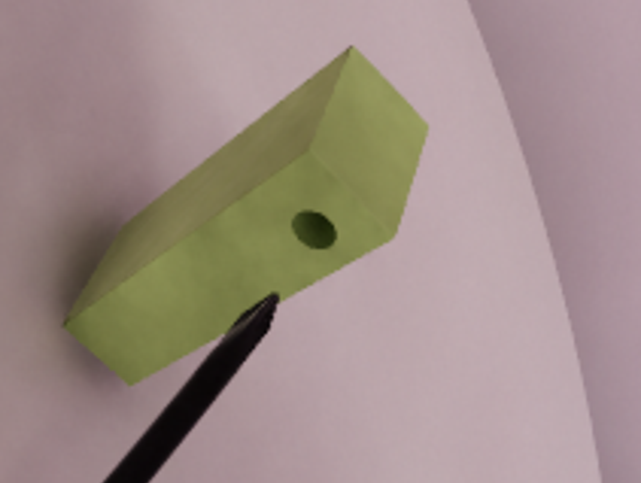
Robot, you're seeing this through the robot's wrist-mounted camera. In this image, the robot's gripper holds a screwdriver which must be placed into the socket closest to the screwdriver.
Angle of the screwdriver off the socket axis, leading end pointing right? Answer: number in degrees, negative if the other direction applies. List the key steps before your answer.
Leading end at (275, 295)
30 mm back along its center line: (174, 423)
If it were straight, that would be at (206, 443)
The difference has a component of 37.6 px left
At about 7.65 px/mm, that's 37.6 / 7.65 = 4.9 mm
Its rear end leans asin(4.9 / 30) = 9° that way, so its leading end points right
Answer: 9
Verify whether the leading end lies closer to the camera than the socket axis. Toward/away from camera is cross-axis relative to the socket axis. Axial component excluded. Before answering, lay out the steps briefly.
Leading end at (275, 295), socket at (314, 230)
Gap along the axis ≈ 12.6 mm
Pushed straight in, it lands at (298, 243)
Its miss has a component of 19.0 px farther from the camera
Scale that way ≈ 4.78 px/mm
Offset = 19.0 / 4.78 = 4.0 mm
Answer: no
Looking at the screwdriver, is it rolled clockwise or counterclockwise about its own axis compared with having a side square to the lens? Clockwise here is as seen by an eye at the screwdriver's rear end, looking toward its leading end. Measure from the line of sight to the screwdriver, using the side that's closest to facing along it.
clockwise
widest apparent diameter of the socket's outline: 48 px
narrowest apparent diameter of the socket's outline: 34 px
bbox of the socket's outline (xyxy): [291, 210, 336, 249]
